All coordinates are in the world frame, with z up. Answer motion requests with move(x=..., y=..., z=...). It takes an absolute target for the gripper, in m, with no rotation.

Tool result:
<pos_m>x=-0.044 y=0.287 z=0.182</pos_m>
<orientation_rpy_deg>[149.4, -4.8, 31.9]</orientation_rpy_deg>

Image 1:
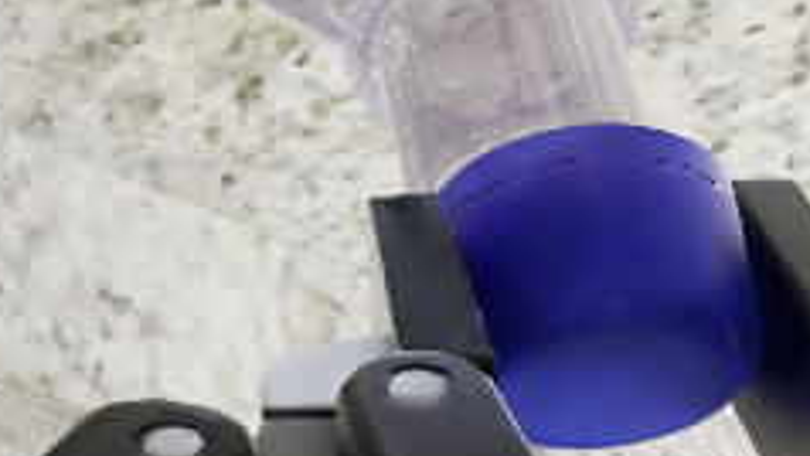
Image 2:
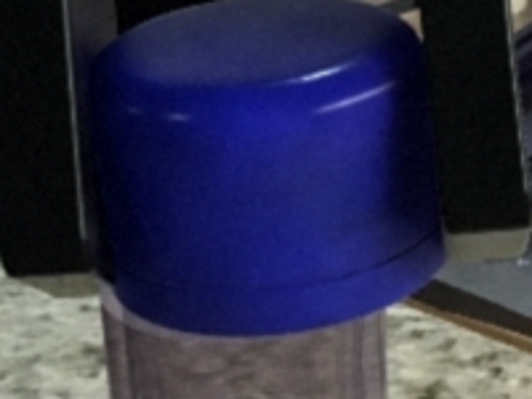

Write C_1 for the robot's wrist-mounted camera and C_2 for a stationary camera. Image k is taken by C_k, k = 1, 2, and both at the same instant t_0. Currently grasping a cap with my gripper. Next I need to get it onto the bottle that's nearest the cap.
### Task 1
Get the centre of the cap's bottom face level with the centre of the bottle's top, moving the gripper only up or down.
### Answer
move(x=-0.044, y=0.287, z=0.180)
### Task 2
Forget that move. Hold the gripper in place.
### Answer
move(x=-0.044, y=0.287, z=0.182)
